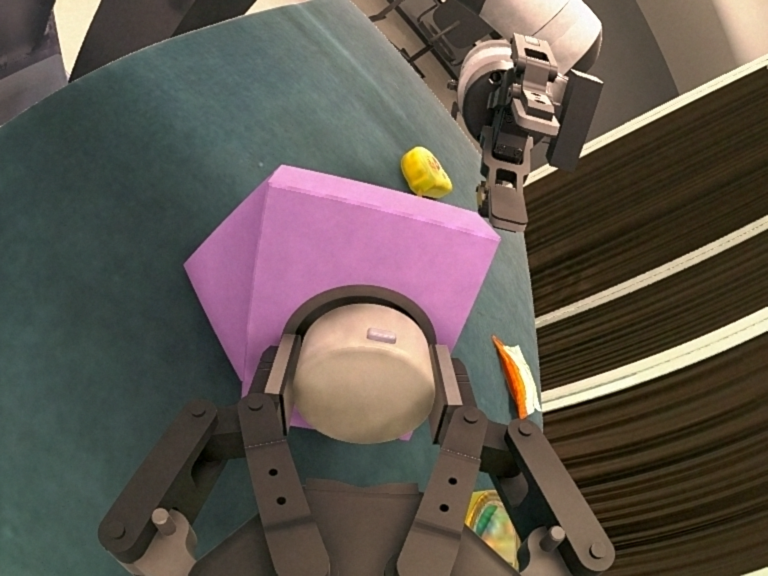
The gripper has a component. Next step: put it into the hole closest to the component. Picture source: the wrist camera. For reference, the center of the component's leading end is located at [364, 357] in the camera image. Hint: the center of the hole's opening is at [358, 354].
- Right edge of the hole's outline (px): [425, 348]
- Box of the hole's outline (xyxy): [291, 295, 425, 401]
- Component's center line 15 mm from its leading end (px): [364, 381]
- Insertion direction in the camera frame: [-0.09, -0.48, 0.87]
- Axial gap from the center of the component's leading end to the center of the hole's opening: 0.0034 m
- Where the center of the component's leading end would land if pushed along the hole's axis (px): [364, 352]
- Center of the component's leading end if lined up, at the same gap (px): [359, 358]
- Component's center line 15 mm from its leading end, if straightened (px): [366, 380]
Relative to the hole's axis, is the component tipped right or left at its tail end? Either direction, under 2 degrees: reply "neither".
Left
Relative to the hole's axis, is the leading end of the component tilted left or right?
Right
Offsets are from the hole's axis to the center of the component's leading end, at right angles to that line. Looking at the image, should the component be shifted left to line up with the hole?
Yes
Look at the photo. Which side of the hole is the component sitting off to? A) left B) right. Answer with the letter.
B
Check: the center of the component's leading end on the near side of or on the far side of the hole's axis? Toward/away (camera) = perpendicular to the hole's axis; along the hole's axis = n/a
Near side
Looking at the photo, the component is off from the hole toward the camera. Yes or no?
Yes
